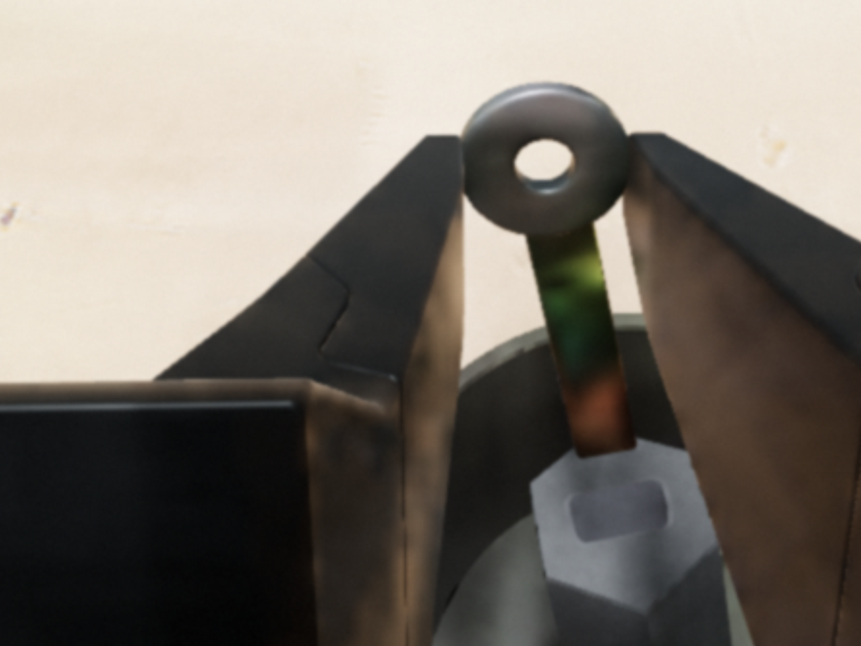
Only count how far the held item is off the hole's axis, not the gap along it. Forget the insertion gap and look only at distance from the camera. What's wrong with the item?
Too close to the camera.
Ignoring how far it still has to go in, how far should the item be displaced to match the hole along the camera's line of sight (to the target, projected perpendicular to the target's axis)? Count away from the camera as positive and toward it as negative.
+4.7 mm
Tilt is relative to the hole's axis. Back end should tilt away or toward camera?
toward
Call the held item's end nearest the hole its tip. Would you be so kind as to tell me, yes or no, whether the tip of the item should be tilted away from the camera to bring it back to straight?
Yes
